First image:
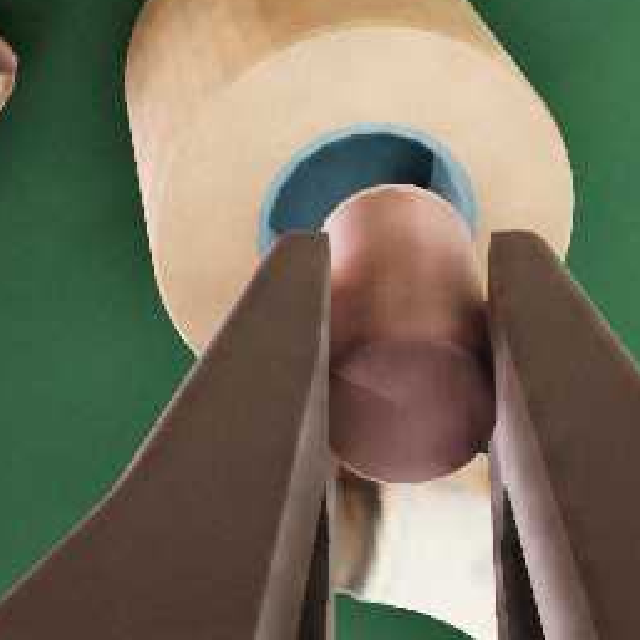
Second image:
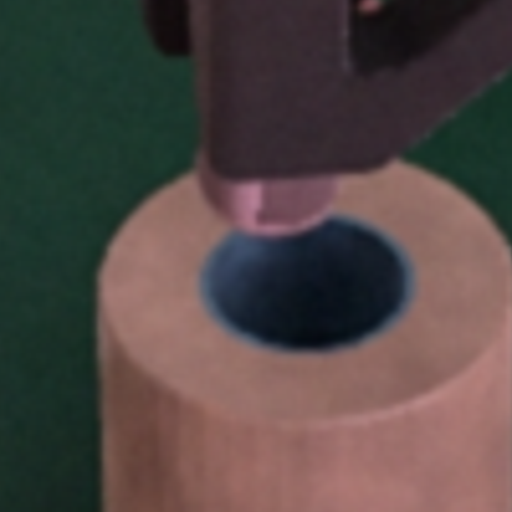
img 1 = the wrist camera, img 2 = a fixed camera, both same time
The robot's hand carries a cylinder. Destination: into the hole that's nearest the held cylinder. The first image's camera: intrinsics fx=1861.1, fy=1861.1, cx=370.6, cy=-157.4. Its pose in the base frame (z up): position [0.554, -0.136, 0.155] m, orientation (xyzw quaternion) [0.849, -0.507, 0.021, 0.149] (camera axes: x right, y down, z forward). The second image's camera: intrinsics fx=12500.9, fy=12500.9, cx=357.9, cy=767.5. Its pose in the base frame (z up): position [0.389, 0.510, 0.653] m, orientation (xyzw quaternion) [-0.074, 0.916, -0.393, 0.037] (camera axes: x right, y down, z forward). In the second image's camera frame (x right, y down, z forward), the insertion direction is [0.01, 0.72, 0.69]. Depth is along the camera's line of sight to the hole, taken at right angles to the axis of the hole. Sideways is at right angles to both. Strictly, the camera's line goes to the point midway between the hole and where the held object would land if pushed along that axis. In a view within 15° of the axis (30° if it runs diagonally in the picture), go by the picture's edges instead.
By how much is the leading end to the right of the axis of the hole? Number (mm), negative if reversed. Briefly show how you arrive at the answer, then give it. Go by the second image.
Leading end at x=267, y=187, hole at x=307, y=282
Gap along the axis ≈ 10.5 mm
Pushed straight in, it lands at x=269, y=294
Its miss has a component of 38.5 px left
Scale that way ≈ 13.3 px/mm
Offset = 38.5 / 13.3 = 2.9 mm
So: -2.9
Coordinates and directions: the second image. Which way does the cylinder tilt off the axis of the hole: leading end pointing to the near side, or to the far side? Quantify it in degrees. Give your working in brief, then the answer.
If it were straight, the cylinder would be seen about 49° from end-on
It's seen about 41° from end-on
Its back end leans 49 - 41 = 8° to the near side, so its leading end points to the far side
So: Far side, 8 degrees
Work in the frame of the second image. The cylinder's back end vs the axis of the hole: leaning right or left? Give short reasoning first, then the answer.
Leading end at x=267, y=187
10 mm back along its center line: x=277, y=98
If it were straight, that would be at x=265, y=85
The difference has a component of 11.5 px right
At about 13.52 px/mm, that's 11.5 / 13.52 = 0.9 mm
Its back end leans asin(0.9 / 10) = 5° that way, so its leading end points left
So: Right
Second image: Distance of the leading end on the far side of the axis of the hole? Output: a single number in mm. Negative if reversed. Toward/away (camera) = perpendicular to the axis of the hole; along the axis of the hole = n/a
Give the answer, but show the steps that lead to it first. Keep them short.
The second image: leading end at x=267, y=187, hole at x=307, y=282
The first image: leading end at x=393, y=251, hole at x=368, y=227
Let g be the gap along the axis, d the offset away from the second image's camera, and s the offset to the right in the second image
s ≈ -2.9 mm
In the second image it looks 7.1 mm out along the axis: 0.75 g + 0.66 d = 7.1
In the first image it looks 0.9 mm across the axis (right is positive): 0.76 d - 0.65 s = 0.9
Solving: g = 10.6 mm, d = -1.3 mm
So: -1.3
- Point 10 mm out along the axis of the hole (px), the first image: x=395, y=290
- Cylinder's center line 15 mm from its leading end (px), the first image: x=404, y=372
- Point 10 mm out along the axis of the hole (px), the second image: x=306, y=181
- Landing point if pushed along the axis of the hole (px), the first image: x=365, y=187
